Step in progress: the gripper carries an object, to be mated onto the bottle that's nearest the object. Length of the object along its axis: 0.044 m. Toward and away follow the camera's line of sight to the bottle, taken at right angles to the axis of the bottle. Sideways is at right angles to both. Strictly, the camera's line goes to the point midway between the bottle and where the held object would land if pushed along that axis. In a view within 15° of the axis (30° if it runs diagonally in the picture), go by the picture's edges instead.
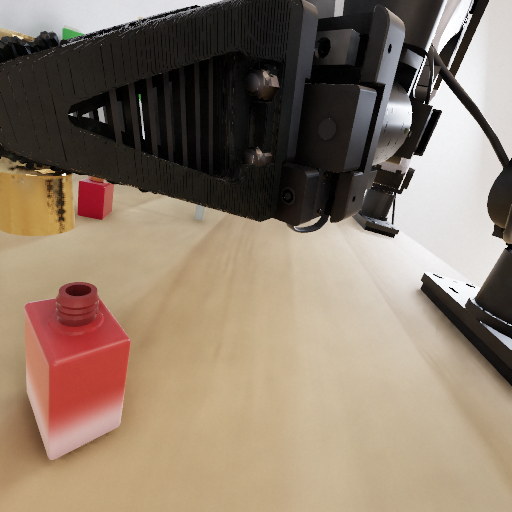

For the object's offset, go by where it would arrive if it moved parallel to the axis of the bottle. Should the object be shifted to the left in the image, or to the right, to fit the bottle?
It should be shifted to the right.
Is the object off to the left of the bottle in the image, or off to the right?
It's off to the left.
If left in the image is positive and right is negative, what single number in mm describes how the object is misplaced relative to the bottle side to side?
+9.9 mm
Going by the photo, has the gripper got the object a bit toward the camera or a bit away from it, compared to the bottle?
A bit away from the camera, 6.0 mm.
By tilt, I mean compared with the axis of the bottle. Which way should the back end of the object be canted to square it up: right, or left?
It should be canted right.
